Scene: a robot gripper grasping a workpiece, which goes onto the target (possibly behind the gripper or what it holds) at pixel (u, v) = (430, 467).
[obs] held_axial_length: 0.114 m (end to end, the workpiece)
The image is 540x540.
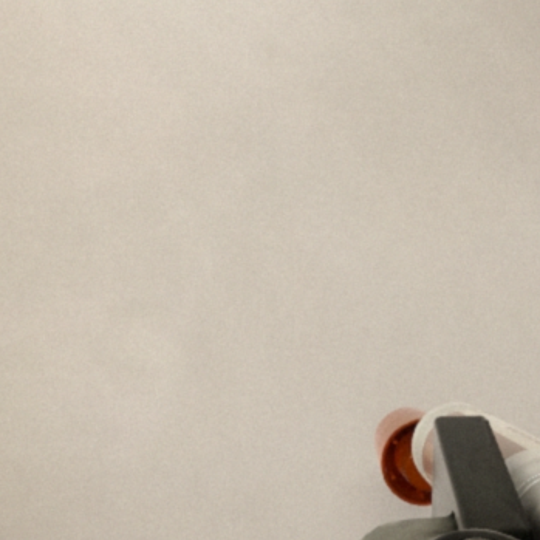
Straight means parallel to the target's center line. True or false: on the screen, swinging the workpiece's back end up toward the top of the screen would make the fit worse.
True
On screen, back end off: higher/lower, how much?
Higher, 5°
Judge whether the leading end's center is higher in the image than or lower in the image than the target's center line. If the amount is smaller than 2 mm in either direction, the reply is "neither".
higher
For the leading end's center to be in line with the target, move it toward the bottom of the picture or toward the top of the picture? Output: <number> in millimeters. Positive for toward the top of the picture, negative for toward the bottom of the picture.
-4.6
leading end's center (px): (455, 446)
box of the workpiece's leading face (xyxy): [411, 402, 499, 490]
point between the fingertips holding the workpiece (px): (531, 483)
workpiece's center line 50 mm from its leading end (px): (500, 481)
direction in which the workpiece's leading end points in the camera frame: [-0.06, -0.01, 1.00]
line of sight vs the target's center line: 16°
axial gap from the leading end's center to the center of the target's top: 2.0 mm
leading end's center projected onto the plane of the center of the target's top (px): (453, 444)
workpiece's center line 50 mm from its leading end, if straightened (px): (517, 509)
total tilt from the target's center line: 6°
